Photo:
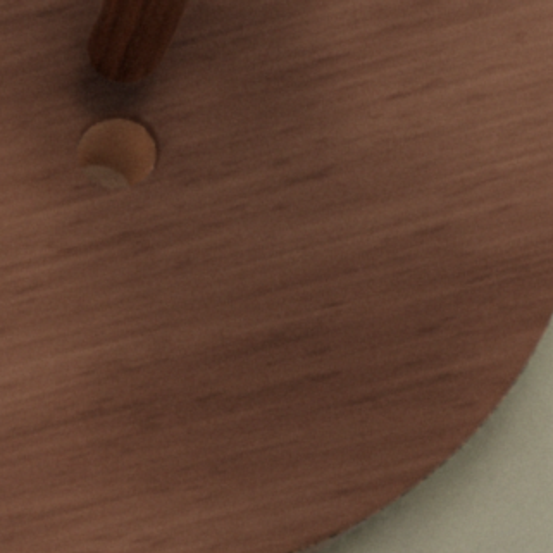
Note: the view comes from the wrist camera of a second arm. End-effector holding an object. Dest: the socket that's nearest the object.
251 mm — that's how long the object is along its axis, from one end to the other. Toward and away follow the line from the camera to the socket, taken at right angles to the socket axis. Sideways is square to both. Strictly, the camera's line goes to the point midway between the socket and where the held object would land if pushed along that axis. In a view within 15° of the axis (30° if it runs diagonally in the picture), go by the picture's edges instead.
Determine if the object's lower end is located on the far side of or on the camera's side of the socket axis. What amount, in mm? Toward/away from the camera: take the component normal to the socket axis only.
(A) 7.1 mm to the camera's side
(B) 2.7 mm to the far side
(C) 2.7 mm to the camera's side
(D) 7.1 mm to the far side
D
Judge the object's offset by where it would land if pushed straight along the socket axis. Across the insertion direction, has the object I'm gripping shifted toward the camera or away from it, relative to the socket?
It has shifted away from the camera.
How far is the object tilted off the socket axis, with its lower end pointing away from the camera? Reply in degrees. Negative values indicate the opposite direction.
-1.2
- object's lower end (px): [125, 50]
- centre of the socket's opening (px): [118, 149]
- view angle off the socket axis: 45.1°
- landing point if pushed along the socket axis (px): [103, 100]
